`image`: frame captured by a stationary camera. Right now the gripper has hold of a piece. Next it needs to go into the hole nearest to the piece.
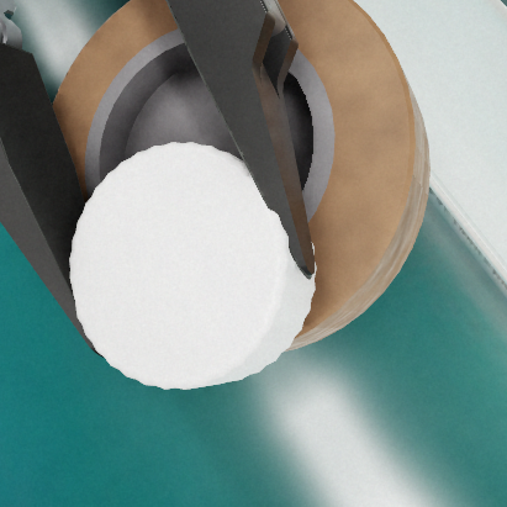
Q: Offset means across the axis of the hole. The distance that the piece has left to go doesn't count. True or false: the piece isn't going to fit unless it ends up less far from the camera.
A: False
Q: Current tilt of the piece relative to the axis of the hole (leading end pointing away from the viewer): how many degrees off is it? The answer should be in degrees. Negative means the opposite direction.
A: 0
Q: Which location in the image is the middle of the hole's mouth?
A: [197, 147]
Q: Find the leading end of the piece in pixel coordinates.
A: [207, 267]
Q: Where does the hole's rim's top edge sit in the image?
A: [237, 38]
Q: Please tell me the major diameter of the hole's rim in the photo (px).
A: 235 px
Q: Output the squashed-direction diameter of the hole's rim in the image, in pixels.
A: 206 px
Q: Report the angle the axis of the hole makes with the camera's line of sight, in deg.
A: 29 degrees
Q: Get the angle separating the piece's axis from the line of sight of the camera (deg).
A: 25 degrees
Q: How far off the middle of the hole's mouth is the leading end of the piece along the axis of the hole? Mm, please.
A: 2 mm
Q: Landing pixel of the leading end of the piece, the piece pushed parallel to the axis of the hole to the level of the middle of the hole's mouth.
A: [213, 268]
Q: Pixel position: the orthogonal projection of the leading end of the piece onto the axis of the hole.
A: [191, 144]
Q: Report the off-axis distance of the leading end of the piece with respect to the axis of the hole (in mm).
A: 22 mm
